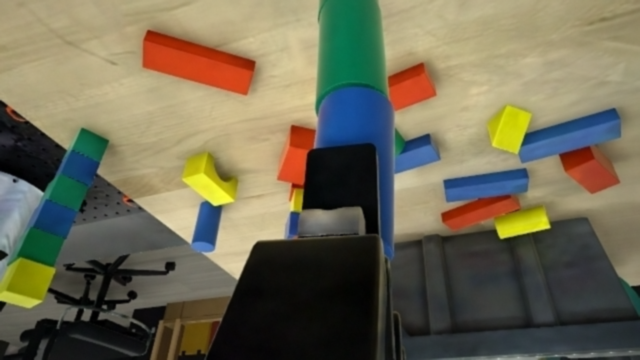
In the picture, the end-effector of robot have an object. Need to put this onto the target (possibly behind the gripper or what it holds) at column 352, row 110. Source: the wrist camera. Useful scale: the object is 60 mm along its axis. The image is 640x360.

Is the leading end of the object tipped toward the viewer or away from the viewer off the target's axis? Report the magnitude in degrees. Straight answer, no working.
Toward, 1°
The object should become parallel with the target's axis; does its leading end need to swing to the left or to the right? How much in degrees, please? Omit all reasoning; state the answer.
Left, 4°
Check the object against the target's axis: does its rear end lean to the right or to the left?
Left
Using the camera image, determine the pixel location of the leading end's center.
(356, 113)
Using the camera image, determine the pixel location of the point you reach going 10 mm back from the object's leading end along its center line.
(355, 133)
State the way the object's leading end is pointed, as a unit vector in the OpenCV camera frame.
[0.10, -0.82, 0.56]
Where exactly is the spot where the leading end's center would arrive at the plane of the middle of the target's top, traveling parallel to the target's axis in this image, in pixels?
(356, 109)
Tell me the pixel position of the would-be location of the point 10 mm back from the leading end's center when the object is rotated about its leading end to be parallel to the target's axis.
(357, 133)
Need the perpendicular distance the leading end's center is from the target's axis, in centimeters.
0.17 cm
